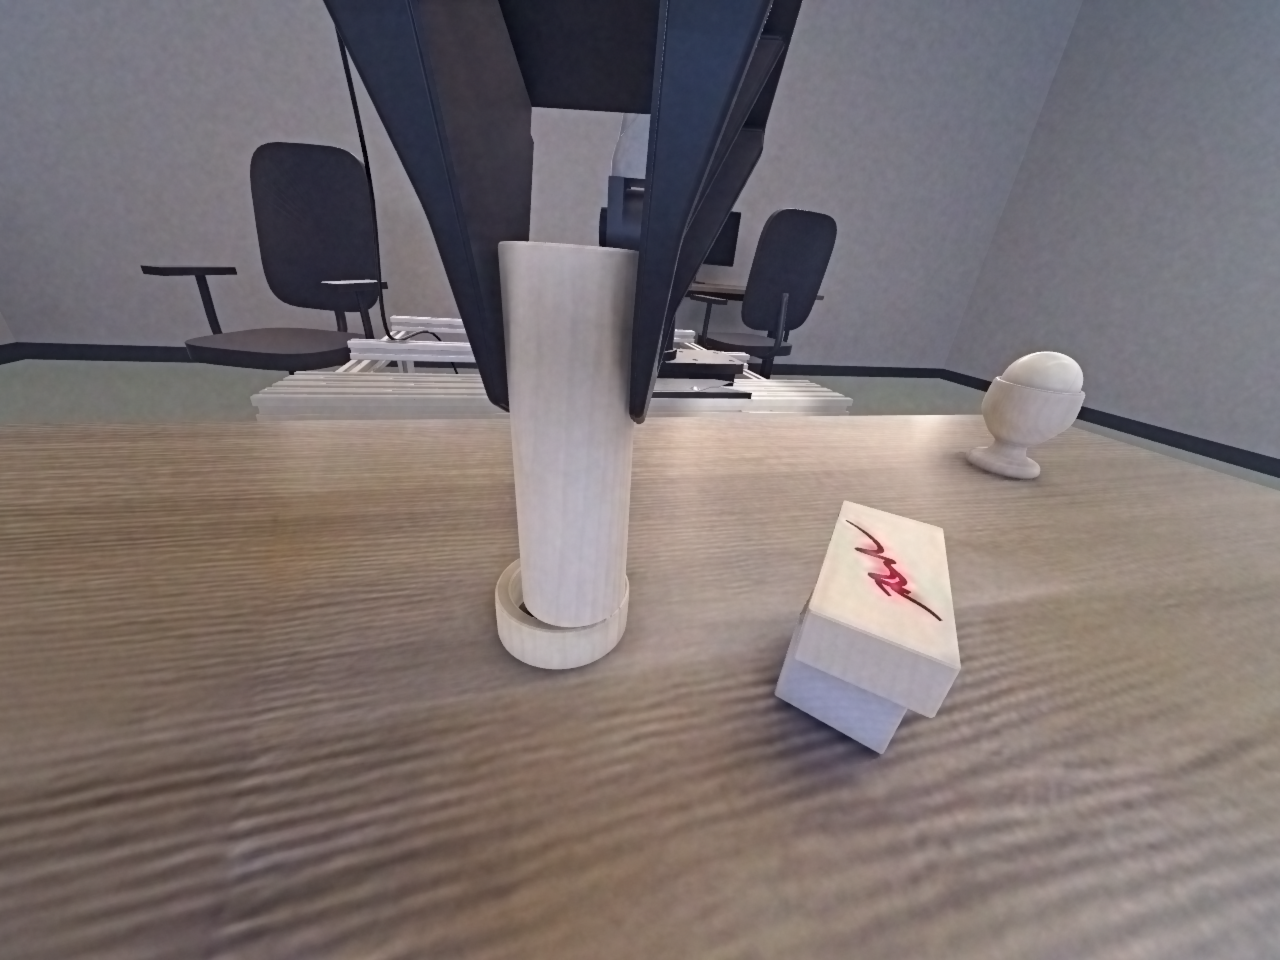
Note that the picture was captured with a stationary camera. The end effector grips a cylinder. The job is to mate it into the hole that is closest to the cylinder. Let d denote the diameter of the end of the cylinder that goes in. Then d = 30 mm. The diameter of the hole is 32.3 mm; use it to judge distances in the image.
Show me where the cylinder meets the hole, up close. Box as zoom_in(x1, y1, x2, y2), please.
zoom_in(210, 280, 870, 940)
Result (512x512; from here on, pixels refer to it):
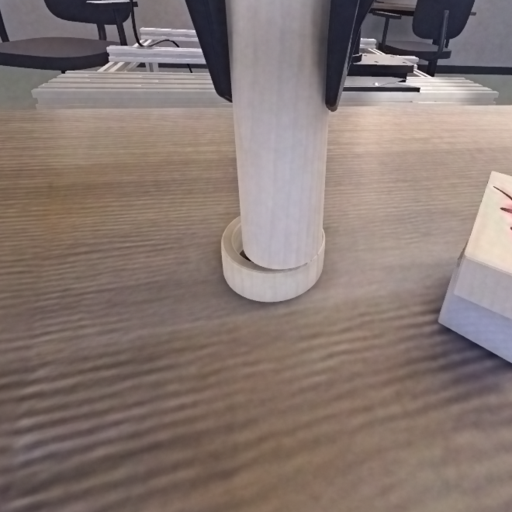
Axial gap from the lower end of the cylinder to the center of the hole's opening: 4 mm
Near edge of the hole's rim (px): (273, 264)
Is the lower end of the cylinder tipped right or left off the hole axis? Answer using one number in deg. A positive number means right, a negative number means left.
1
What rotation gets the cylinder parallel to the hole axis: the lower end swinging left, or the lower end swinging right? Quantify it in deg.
Left, 1 degree
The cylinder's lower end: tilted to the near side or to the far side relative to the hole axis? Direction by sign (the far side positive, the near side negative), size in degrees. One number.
-1
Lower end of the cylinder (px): (282, 240)
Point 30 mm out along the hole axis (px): (275, 171)
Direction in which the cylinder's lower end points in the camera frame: [-0.06, 0.90, 0.43]
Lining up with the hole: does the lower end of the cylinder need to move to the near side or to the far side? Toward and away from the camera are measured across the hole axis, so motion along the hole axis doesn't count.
Far side
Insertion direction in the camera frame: [-0.08, 0.89, 0.44]
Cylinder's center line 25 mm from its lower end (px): (282, 185)
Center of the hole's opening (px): (274, 234)
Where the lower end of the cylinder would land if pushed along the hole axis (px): (282, 249)
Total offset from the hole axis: 9 mm
